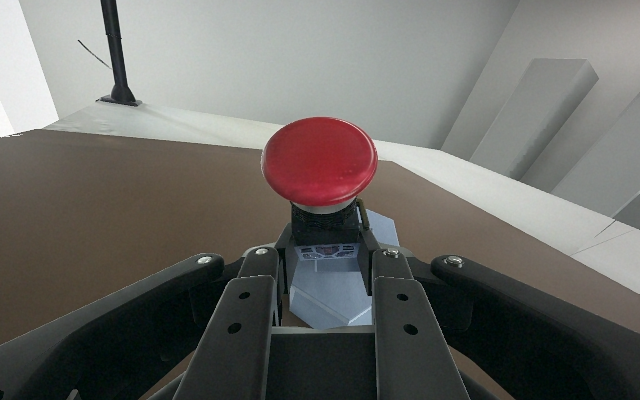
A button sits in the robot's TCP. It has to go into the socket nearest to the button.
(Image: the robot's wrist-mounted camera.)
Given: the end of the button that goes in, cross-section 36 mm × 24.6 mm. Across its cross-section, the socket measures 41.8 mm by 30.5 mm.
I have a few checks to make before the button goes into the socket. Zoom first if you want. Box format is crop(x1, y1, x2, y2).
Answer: crop(220, 130, 420, 330)
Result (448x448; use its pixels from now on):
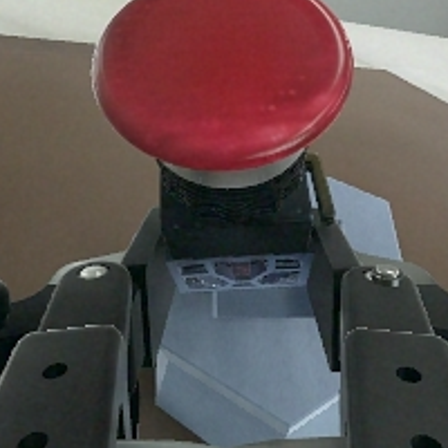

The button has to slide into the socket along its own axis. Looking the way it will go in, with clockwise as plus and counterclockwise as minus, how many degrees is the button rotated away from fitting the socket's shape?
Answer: -2.2°

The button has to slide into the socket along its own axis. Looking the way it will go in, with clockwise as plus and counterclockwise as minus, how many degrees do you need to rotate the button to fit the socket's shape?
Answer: +2.2°

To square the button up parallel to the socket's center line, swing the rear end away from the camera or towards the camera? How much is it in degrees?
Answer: 0.9° away

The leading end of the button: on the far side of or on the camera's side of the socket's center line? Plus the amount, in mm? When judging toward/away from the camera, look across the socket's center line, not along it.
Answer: 1.0 mm to the far side

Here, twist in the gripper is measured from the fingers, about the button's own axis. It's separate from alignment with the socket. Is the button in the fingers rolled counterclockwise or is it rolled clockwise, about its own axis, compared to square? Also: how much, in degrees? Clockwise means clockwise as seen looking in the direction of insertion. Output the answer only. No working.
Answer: 1.6° counterclockwise

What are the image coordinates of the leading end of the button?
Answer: [240, 252]

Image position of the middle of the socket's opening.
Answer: [279, 265]

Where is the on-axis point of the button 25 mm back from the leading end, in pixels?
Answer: [234, 211]

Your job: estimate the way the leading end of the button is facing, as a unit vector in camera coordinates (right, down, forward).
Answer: [0.09, 0.56, 0.82]

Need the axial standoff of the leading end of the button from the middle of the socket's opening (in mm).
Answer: 8.2

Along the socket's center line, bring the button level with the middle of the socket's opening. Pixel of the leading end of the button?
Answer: [241, 263]
